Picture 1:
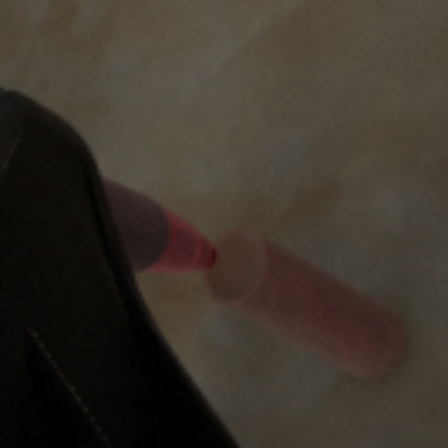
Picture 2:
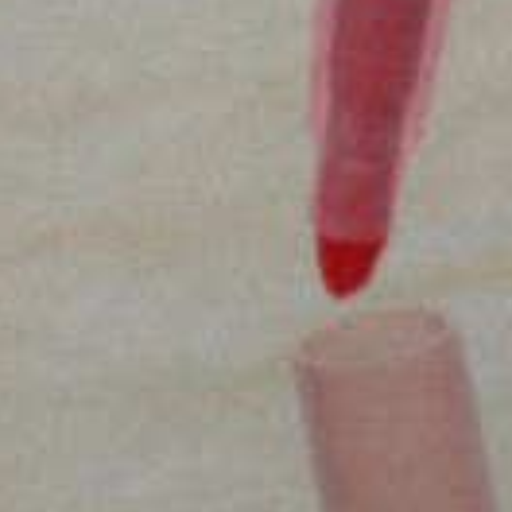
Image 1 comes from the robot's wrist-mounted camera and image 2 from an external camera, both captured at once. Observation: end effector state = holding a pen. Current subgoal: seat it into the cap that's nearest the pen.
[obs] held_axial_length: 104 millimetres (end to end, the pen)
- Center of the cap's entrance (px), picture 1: [234, 265]
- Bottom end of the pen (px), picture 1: [209, 257]
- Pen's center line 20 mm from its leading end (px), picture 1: [153, 239]
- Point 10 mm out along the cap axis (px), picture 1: [194, 244]
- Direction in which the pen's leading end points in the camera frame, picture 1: [0.51, 0.32, 0.80]
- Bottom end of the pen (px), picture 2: [340, 297]
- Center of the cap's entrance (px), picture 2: [374, 336]
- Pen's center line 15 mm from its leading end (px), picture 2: [368, 107]
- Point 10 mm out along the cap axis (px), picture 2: [348, 208]
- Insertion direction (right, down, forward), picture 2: [0.18, 0.93, 0.31]
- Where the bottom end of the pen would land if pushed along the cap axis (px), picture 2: [349, 344]
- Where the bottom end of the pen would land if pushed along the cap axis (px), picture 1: [223, 265]
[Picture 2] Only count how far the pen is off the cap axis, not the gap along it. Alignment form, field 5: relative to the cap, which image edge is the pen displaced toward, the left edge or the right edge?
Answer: Left edge
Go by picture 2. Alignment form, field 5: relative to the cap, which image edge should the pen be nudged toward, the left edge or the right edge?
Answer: Right edge
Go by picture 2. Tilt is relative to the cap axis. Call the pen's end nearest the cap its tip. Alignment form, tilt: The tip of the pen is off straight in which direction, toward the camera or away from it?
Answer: The tip is off straight by 4° away from the camera.
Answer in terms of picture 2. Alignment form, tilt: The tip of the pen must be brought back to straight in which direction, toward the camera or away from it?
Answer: The tip must be brought back 4° toward the camera.
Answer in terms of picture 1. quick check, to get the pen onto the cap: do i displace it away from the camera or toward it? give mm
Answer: toward the camera, 2 mm
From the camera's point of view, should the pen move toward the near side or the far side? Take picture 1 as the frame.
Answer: Toward the near side.
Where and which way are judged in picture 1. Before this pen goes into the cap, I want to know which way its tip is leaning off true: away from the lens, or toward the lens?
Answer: Away from the lens
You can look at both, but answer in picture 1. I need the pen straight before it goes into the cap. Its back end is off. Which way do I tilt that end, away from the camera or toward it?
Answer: Away from the camera.
